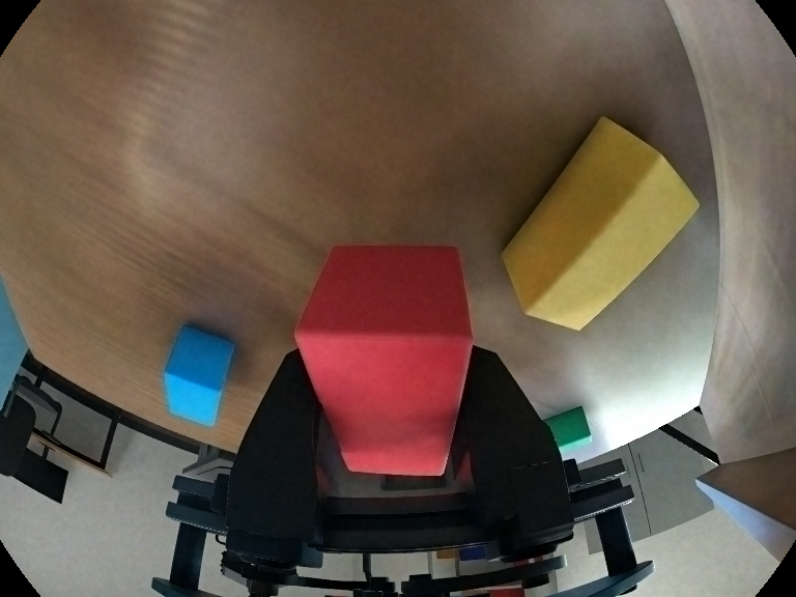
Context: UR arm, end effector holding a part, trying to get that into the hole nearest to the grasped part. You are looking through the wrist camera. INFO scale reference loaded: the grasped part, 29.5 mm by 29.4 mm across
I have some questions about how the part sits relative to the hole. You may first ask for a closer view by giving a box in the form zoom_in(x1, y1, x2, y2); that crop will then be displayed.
zoom_in(250, 230, 560, 540)
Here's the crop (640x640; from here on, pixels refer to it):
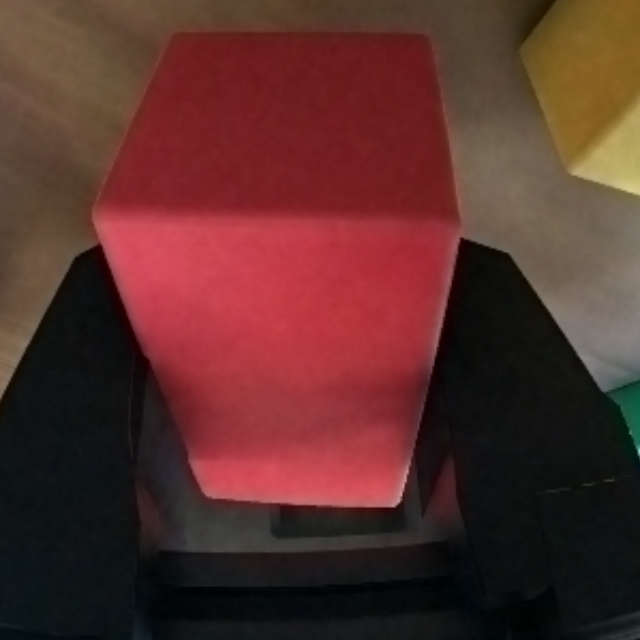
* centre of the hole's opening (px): [346, 461]
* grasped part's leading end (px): [306, 422]
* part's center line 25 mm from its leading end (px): [300, 335]
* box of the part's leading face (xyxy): [201, 342, 400, 510]
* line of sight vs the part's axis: 27°
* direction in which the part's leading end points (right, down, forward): [0.03, 0.78, 0.63]
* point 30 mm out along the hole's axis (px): [353, 413]
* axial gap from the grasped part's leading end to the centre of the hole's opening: 28 mm
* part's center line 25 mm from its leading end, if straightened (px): [303, 359]
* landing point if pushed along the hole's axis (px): [309, 465]
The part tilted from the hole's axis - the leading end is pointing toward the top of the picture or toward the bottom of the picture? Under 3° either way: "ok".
down
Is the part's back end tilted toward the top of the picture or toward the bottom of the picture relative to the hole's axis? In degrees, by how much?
8° up
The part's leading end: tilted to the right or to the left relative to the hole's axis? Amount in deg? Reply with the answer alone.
1° right
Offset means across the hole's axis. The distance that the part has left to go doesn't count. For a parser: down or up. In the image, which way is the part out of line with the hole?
down
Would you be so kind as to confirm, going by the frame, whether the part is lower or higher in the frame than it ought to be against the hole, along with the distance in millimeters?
Lower, 1 mm
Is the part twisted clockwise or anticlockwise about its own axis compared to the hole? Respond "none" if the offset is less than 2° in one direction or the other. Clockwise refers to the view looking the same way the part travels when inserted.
clockwise
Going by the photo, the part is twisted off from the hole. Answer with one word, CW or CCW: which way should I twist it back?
CCW
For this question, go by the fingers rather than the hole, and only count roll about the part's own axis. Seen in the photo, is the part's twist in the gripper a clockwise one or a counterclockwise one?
It's a clockwise twist.
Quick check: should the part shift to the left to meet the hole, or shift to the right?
It should shift to the right.
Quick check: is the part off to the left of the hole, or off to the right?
It's off to the left.
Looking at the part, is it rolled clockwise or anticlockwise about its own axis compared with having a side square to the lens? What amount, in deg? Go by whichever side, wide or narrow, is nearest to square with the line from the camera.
7° clockwise
